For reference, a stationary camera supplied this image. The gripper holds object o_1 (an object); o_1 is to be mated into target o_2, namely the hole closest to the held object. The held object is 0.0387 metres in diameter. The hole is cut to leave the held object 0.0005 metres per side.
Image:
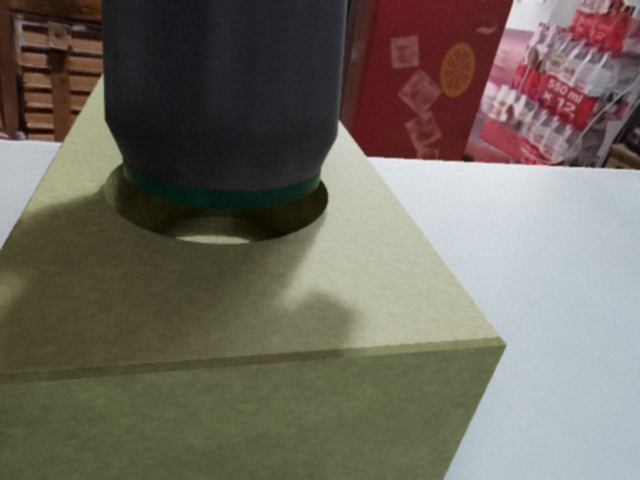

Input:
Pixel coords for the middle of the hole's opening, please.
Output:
(222, 184)

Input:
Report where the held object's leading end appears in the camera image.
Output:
(225, 169)

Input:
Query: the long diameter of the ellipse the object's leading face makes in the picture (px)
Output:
195

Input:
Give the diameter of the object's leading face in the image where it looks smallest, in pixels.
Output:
68

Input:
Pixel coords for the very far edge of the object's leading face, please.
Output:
(226, 141)

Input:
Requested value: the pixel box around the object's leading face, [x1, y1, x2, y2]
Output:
[123, 140, 319, 209]

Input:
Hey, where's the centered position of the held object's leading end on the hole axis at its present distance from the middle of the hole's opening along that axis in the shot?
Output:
(222, 169)

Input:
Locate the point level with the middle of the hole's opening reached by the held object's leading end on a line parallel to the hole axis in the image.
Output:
(225, 183)

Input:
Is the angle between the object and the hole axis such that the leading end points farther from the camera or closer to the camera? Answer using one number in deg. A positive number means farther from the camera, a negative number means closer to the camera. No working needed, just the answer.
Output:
-4

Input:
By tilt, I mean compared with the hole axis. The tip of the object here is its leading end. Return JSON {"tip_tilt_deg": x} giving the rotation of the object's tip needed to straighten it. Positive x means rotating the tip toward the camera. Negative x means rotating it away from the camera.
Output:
{"tip_tilt_deg": -4}

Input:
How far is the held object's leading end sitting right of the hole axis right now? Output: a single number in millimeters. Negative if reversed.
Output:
0.6
